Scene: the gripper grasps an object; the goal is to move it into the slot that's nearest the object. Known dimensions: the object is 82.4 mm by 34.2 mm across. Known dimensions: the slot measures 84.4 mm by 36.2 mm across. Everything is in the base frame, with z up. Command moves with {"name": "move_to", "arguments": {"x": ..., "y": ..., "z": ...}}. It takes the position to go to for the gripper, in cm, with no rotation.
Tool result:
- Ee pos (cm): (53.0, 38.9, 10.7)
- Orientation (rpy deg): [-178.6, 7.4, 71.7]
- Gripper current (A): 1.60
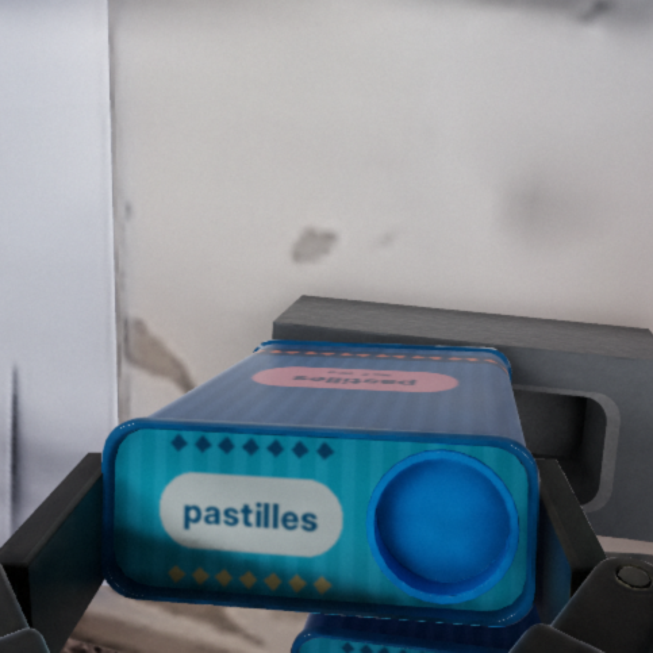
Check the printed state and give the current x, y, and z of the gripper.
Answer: (53.0, 38.9, 10.7)
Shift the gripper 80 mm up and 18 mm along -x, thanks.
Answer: {"name": "move_to", "arguments": {"x": 51.2, "y": 38.9, "z": 18.7}}
